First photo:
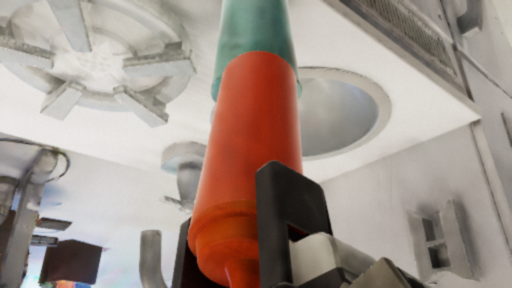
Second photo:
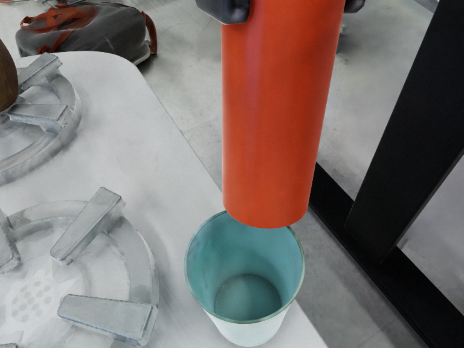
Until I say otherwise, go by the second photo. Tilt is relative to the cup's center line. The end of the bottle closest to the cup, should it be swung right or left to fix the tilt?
It should be swung right.

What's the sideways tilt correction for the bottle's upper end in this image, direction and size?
Left, 4°

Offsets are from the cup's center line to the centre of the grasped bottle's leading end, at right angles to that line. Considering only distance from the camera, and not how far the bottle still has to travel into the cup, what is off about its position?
It is too far from the camera

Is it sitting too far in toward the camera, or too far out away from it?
Too far out away from it

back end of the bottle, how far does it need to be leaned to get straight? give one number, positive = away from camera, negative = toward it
-20°

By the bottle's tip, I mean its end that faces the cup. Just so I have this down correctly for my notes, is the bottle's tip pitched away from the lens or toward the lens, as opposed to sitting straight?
Toward

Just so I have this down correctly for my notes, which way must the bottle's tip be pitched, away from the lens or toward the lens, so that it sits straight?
Away

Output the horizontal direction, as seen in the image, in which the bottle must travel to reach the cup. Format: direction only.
left

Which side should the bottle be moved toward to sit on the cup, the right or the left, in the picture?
left

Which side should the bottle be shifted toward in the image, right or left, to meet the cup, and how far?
Left, 8.7 mm
